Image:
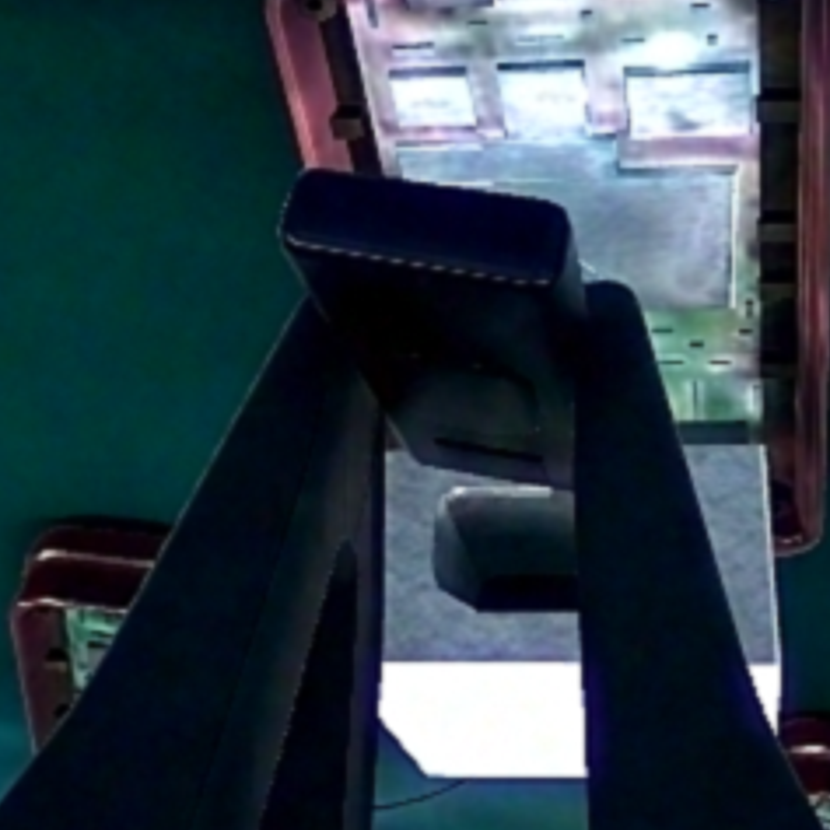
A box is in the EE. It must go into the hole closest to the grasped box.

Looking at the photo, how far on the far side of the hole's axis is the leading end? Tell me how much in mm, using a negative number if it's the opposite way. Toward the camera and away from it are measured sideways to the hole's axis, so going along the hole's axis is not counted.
0.4

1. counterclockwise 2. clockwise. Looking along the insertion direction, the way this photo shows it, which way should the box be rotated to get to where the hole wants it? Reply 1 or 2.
1

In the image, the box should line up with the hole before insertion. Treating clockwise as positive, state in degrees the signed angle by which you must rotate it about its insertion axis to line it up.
-11°

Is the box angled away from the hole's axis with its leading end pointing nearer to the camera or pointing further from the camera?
further

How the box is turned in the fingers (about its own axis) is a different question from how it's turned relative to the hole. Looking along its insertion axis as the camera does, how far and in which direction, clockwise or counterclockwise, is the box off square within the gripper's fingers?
It's 11° clockwise off square in the fingers.

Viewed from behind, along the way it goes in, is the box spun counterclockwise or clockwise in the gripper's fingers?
clockwise

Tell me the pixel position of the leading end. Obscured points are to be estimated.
(512, 450)

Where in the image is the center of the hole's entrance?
(548, 547)

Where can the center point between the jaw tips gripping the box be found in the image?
(476, 329)

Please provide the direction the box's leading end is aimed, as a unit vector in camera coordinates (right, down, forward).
[0.14, 0.48, 0.86]

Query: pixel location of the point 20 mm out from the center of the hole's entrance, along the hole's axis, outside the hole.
(523, 469)

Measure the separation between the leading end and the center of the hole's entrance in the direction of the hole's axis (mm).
23.5 mm

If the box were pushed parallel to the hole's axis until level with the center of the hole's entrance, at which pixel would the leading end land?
(543, 544)

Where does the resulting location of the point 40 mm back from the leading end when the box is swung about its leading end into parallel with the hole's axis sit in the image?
(429, 199)
